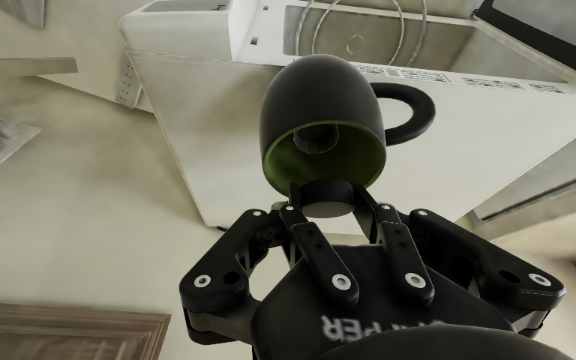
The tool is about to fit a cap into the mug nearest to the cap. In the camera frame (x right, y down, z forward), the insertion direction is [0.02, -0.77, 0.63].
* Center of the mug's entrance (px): (322, 170)
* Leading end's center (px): (324, 190)
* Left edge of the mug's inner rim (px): (268, 176)
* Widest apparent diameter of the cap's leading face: 55 px
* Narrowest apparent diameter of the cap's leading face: 22 px
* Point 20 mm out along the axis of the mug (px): (324, 192)
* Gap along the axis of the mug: 5.7 mm
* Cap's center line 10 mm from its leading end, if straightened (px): (325, 200)
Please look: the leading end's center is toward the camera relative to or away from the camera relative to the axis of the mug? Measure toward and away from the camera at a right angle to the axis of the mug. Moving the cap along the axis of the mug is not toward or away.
Away
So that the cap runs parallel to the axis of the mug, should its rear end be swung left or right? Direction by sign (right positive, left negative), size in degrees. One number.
1
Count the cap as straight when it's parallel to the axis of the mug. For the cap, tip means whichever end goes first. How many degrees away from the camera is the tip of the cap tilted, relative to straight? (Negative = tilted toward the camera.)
-13°
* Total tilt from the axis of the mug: 13 deg
